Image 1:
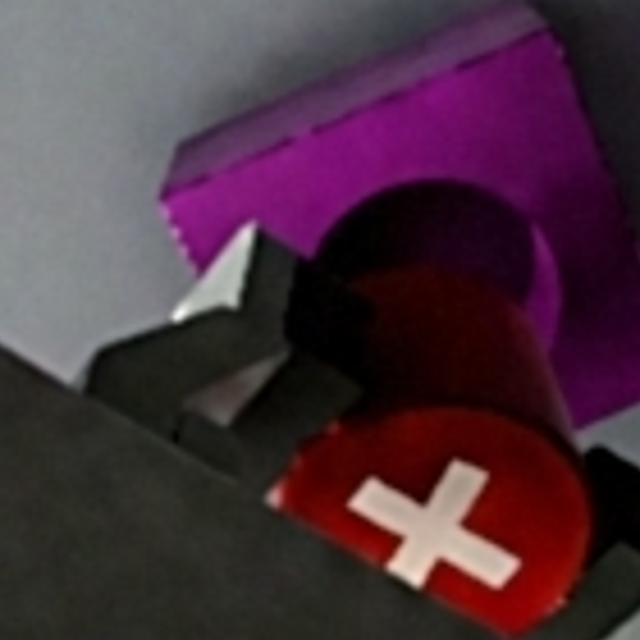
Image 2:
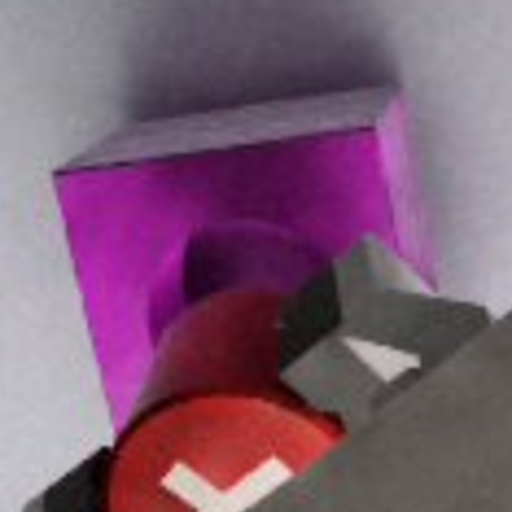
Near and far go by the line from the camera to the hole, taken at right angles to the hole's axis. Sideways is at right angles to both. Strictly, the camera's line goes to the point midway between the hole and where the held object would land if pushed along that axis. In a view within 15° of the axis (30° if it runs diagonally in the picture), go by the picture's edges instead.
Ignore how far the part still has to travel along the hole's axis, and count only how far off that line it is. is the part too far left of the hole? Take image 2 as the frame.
no
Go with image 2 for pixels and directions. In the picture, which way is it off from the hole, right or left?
right
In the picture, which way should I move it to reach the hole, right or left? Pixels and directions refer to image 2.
left
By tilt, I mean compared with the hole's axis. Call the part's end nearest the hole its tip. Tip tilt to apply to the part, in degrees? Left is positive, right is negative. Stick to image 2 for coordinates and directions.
-7°
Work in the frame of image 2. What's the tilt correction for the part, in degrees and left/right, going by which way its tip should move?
7° right
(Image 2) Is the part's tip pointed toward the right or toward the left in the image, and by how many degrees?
Toward the left, 7°
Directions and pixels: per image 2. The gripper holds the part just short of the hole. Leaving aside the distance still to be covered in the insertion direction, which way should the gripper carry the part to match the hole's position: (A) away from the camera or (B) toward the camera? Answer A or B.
B
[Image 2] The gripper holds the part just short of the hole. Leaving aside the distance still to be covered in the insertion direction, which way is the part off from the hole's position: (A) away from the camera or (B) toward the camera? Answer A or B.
A
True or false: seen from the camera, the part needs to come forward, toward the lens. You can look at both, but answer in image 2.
True
